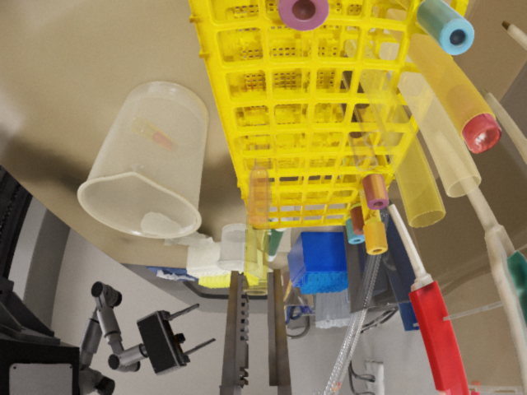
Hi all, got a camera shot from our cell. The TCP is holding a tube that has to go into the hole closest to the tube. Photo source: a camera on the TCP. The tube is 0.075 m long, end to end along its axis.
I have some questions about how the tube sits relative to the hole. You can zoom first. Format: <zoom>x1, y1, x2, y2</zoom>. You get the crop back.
<zoom>200, 140, 310, 250</zoom>
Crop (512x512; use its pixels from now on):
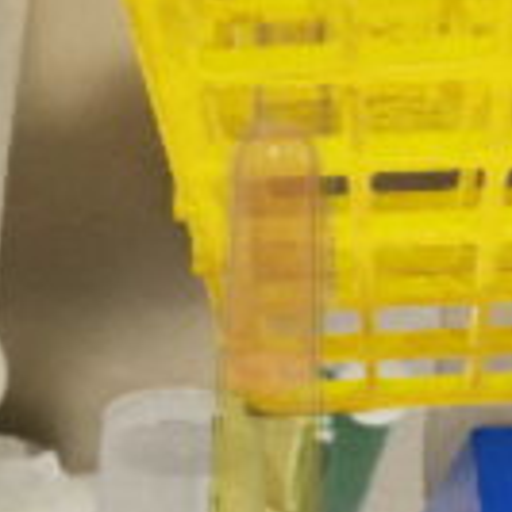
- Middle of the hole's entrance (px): (278, 128)
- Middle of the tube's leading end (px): (278, 125)
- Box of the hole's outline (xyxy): [204, 84, 347, 168]
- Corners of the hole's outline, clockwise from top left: (204, 92), (340, 84), (347, 162), (222, 168)
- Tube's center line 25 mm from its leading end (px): (272, 290)
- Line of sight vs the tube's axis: 51 degrees
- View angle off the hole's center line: 53 degrees
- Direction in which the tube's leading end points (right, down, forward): [0.02, -0.85, 0.53]
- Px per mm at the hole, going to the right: 7.6
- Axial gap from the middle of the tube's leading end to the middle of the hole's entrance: 1.6 mm
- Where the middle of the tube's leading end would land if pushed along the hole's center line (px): (278, 116)
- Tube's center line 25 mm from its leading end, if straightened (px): (277, 293)
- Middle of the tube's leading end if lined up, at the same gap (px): (278, 138)
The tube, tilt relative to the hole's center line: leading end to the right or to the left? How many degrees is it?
1 degree right
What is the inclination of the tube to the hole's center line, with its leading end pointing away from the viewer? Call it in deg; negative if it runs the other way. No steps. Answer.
2
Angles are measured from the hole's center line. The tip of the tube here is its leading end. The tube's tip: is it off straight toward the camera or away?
Away, by 2°.
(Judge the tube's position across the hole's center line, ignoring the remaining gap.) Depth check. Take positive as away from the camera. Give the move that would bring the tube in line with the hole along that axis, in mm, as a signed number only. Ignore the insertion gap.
+2.7
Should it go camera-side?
No.
